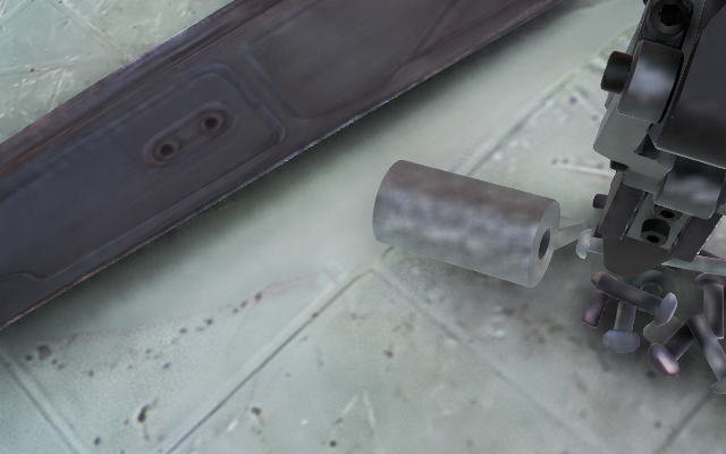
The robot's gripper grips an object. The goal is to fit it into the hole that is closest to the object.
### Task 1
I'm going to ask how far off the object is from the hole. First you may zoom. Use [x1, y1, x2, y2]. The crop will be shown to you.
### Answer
[460, 90, 700, 330]
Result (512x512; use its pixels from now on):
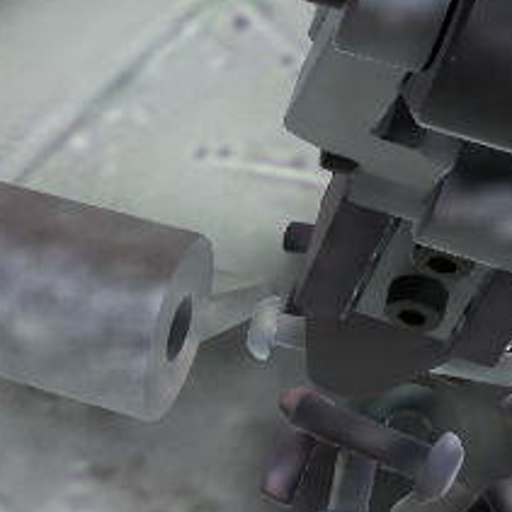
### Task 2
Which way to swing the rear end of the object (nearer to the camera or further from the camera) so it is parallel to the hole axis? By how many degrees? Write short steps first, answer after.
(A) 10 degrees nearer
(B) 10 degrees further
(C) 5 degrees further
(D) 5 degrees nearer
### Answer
If it were straight, the object would be seen about 78° from end-on
It's seen about 83° from end-on
Its rear end leans 83 - 78 = 5° further from the camera, so its leading end points nearer to the camera
So: D
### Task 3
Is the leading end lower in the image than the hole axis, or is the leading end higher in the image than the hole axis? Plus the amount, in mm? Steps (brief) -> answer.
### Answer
Leading end at [247, 324], hole at [179, 328]
Gap along the axis ≈ 7.2 mm
Pushed straight in, it lands at [187, 308]
Its miss has a component of 21.8 px toward the top of the picture
Scale that way ≈ 8.67 px/mm
Offset = 21.8 / 8.67 = 2.5 mm
So: Higher, 2.5 mm
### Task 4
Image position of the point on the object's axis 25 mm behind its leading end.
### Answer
[474, 364]
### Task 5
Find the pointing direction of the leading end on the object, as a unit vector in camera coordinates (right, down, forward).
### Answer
[-0.93, -0.17, 0.32]
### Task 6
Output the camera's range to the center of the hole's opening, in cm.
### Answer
25.6 cm
